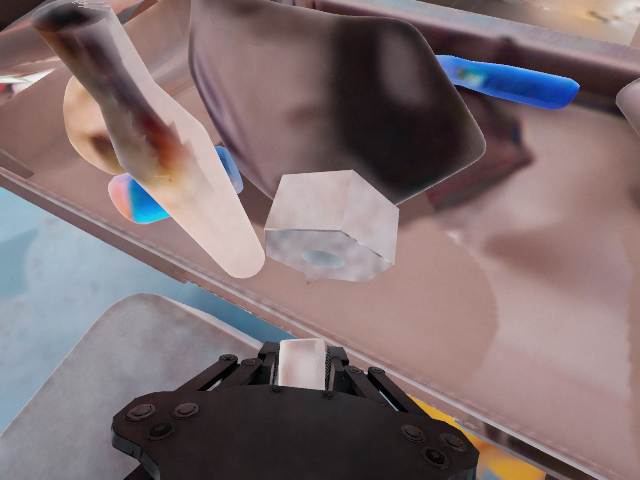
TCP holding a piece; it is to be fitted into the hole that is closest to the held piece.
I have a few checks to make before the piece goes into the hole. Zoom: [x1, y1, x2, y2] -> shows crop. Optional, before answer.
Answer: [200, 210, 400, 410]
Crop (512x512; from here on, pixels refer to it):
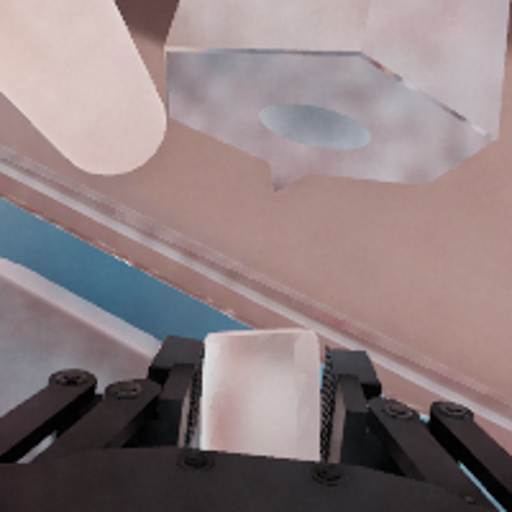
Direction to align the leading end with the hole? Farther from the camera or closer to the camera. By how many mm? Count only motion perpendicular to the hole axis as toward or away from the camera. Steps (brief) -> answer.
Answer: Leading end at [260, 332], hole at [314, 128]
Gap along the axis ≈ 41.9 mm
Pushed straight in, it lands at [302, 147]
Its miss has a component of 21.0 px farther from the camera
Scale that way ≈ 1.46 px/mm
Offset = 21.0 / 1.46 = 14.4 mm
So: 14.4 mm closer
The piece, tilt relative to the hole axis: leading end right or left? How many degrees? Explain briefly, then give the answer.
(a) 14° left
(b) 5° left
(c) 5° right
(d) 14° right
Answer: Leading end at [260, 332]
20 mm back along its center line: [261, 439]
If it were straight, that would be at [236, 438]
The difference has a component of 24.5 px right
At about 5.04 px/mm, that's 24.5 / 5.04 = 4.9 mm
Its tail end leans asin(4.9 / 20) = 14° that way, so its leading end points left
So: a
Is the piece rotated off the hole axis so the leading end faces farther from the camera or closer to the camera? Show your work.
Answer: If it were straight, the piece would be seen about 88° from end-on
It's seen about 93° from end-on
Its tail end leans 93 - 88 = 5° farther from the camera, so its leading end points closer to the camera
So: Closer
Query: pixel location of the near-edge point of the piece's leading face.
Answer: [260, 335]
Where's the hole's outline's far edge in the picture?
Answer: [310, 146]
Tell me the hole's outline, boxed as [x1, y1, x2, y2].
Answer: [258, 103, 370, 149]
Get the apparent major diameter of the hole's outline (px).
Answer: 115
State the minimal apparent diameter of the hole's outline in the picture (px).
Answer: 40
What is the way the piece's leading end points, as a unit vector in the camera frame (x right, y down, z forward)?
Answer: [-0.03, -0.94, 0.33]
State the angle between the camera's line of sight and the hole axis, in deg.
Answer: 70
